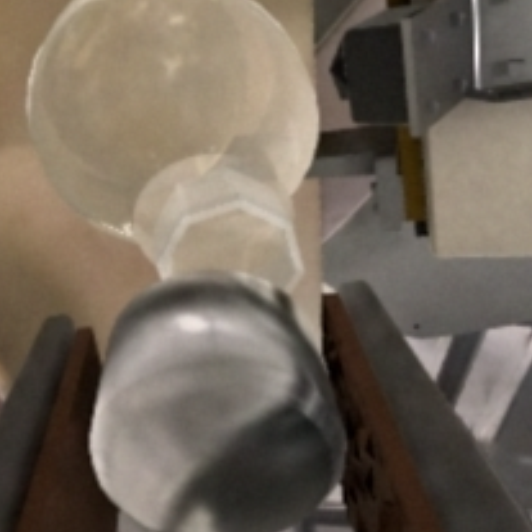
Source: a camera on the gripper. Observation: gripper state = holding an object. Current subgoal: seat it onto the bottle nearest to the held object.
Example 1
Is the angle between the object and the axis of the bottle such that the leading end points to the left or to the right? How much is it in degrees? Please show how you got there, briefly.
Leading end at x=211, y=358
20 mm back along its center line: x=217, y=473
If it were straight, that would be at x=232, y=463
The difference has a component of 17.5 px to the left
At about 8.8 px/mm, that's 17.5 / 8.8 = 2.0 mm
Its back end leans asin(2.0 / 20) = 6° that way, so its leading end points to the right
So: right, 6°
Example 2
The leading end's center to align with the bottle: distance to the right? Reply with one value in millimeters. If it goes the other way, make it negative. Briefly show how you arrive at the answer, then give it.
Leading end at x=211, y=358, bottle at x=231, y=269
Gap along the axis ≈ 17.7 mm
Pushed straight on, it lands at x=199, y=296
Its miss has a component of 38.2 px to the left
Scale that way ≈ 5.99 px/mm
Offset = 38.2 / 5.99 = 6.4 mm
So: +6.4
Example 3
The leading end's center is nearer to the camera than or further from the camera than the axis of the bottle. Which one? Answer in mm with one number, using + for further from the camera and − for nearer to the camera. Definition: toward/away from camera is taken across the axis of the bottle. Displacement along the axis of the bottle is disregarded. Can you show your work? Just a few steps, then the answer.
Leading end at x=211, y=358, bottle at x=231, y=269
Gap along the axis ≈ 17.7 mm
Pushed straight on, it lands at x=199, y=296
Its miss has a component of 18.1 px further from the camera
Scale that way ≈ 5.2 px/mm
Offset = 18.1 / 5.2 = 3.5 mm
So: +3.5
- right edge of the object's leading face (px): x=317, y=340
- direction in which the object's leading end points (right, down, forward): [0.05, -0.49, 0.87]
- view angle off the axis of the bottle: 29°
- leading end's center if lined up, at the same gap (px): x=250, y=327
